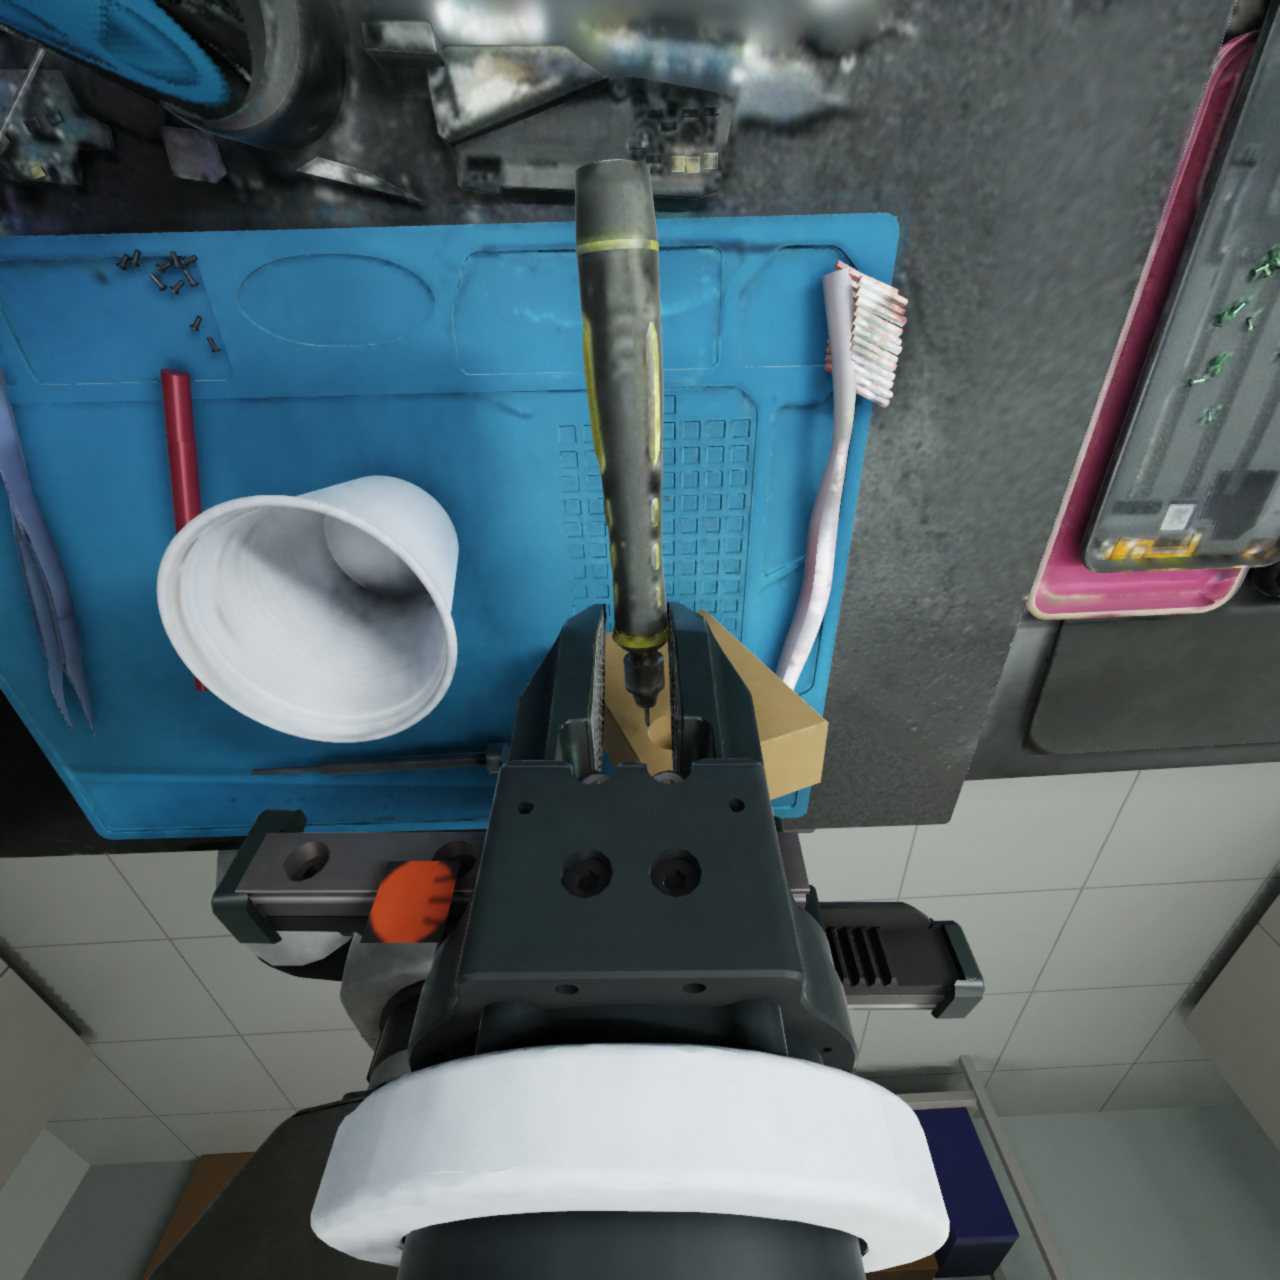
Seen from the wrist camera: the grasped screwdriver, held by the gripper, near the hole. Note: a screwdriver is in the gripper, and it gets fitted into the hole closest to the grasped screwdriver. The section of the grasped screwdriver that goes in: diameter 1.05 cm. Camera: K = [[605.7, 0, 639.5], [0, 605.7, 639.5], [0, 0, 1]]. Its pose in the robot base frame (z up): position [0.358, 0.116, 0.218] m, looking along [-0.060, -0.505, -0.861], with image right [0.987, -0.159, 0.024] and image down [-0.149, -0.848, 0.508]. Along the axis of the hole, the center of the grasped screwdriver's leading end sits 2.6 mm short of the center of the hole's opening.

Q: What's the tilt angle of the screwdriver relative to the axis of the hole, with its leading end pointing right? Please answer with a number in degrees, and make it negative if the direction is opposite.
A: 0
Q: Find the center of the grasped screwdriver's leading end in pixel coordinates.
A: (647, 726)
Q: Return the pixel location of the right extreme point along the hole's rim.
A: (704, 730)
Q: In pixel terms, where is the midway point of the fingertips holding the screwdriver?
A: (642, 609)
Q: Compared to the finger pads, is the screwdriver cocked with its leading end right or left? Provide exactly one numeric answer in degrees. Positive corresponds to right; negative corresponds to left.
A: 3
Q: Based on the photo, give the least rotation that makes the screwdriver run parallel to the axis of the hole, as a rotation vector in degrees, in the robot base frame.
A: [5, 0, 0]
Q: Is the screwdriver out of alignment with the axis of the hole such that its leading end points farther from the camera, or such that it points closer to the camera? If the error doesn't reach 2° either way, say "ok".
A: closer
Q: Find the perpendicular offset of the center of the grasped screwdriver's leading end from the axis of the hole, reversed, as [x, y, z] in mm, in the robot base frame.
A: [7.6, -0.8, -0.2]
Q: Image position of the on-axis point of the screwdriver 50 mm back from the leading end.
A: (636, 550)
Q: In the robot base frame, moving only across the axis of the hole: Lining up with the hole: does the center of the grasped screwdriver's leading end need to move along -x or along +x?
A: +x
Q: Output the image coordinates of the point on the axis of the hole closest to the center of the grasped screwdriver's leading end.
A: (675, 724)
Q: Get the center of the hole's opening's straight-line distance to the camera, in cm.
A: 16.9 cm
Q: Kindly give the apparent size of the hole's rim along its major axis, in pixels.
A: 56 px
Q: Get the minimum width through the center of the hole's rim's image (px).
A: 36 px
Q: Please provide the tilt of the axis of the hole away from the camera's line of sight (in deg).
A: 51°
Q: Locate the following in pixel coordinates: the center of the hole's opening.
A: (675, 731)
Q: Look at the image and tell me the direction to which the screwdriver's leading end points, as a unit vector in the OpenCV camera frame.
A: [0.06, 0.90, 0.44]
